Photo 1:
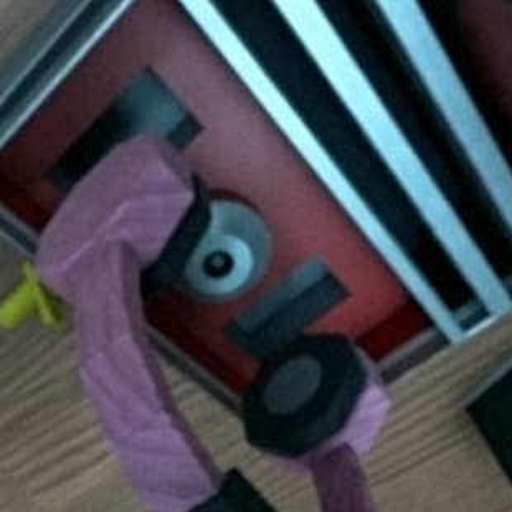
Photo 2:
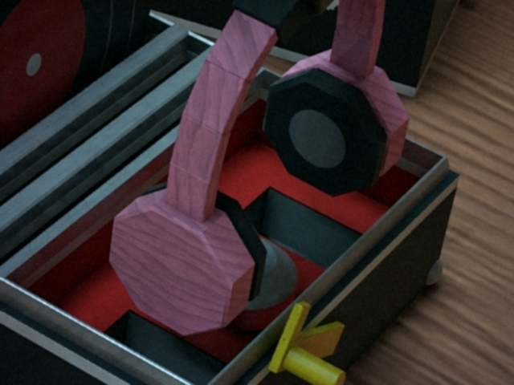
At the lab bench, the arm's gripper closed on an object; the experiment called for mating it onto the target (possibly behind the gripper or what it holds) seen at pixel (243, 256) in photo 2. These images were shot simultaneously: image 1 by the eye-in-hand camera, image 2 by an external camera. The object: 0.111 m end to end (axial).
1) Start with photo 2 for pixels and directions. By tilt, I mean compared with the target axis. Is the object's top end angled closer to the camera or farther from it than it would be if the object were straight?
It's angled closer to the camera.
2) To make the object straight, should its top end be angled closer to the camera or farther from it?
It should be angled farther from the camera.
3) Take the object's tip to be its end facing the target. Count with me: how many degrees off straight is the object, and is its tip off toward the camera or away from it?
2 degrees, away from the camera.
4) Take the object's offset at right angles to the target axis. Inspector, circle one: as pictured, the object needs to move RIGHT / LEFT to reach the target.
Left
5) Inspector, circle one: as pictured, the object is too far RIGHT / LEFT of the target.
Right
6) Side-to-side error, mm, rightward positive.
2.8 mm
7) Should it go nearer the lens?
Yes
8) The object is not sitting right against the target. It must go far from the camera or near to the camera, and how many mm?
Near to the camera, by 0.9 mm.
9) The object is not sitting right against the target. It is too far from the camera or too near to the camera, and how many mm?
Too far from the camera, by 0.9 mm.
